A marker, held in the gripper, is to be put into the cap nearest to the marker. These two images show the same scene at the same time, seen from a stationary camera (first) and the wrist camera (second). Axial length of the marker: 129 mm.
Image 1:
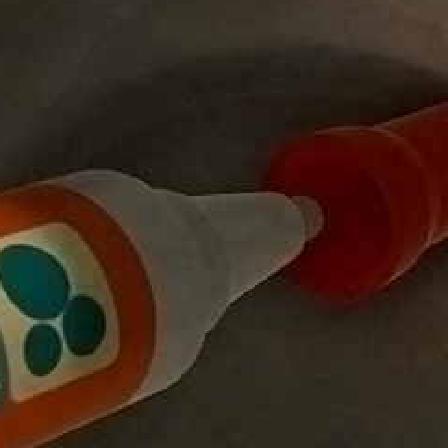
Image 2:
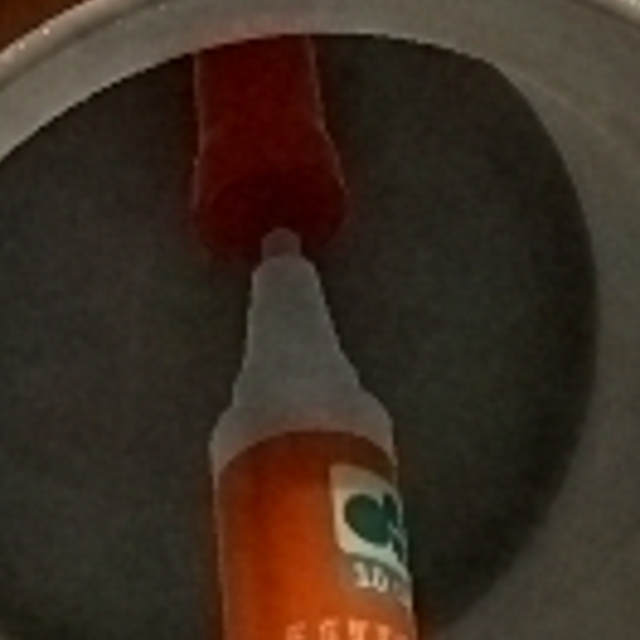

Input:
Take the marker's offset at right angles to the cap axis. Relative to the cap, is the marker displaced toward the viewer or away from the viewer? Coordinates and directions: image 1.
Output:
Toward the viewer
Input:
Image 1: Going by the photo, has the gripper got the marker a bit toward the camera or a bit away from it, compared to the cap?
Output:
A bit toward the camera, 1.8 mm.
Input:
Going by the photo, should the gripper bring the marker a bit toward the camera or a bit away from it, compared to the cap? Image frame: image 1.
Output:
A bit away from the camera, 1.8 mm.
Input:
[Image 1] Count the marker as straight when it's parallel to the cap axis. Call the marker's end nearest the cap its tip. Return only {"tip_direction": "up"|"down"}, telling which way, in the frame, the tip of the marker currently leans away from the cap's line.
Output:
{"tip_direction": "down"}
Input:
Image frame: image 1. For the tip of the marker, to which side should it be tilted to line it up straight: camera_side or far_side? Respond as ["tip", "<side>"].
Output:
["tip", "camera_side"]
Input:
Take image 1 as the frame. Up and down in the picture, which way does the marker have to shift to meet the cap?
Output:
Down
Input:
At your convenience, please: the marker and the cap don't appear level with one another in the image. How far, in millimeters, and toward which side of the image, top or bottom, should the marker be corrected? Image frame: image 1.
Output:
Toward the bottom, 0.9 mm
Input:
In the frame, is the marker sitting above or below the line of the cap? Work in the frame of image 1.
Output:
Above
